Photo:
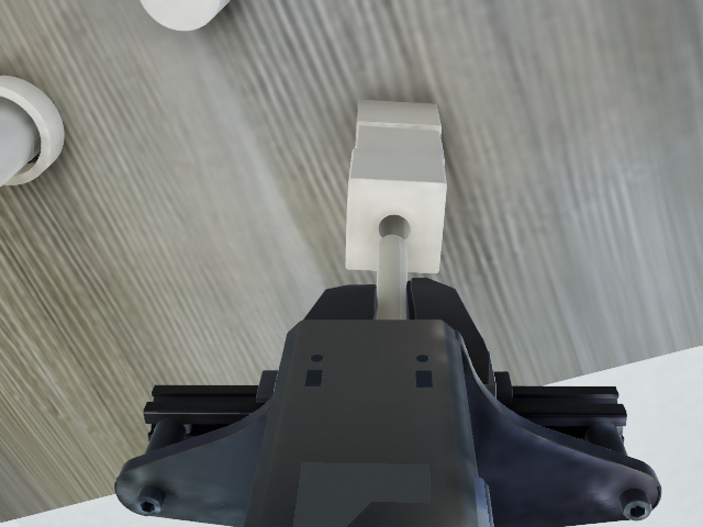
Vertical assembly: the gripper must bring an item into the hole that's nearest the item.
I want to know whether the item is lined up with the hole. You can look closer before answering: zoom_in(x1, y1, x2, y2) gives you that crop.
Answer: zoom_in(340, 210, 450, 320)
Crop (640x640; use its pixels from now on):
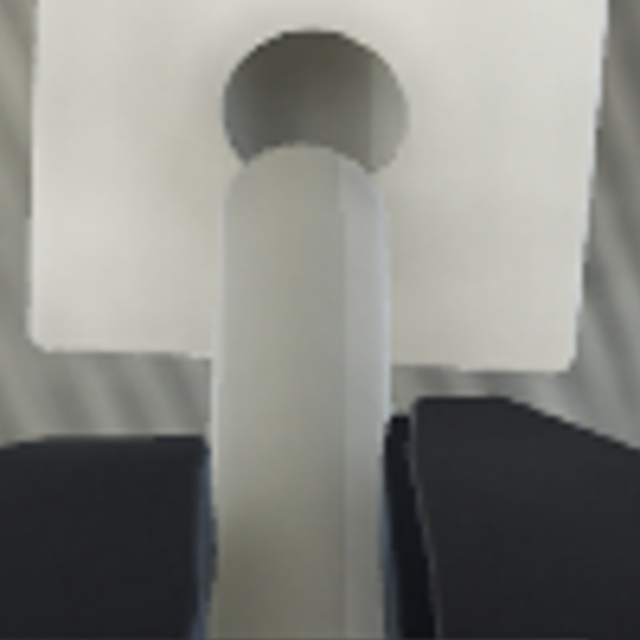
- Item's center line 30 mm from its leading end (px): [300, 524]
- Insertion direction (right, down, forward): [0.04, -0.48, 0.88]
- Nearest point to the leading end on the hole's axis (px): [313, 131]
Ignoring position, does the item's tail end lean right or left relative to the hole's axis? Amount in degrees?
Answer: Left, 1°
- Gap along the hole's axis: 2 mm
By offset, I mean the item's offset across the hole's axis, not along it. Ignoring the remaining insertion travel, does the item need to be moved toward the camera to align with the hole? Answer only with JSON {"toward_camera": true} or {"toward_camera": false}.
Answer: {"toward_camera": true}
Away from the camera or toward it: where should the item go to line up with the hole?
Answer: Toward it
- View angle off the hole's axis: 26°
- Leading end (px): [301, 214]
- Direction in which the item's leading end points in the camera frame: [0.05, -0.49, 0.87]
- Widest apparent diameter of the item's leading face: 167 px
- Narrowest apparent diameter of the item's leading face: 146 px
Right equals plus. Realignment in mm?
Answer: 1 mm
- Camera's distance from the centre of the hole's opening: 23.0 cm
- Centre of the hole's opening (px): [313, 113]
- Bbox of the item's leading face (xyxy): [218, 140, 385, 287]
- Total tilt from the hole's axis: 1°
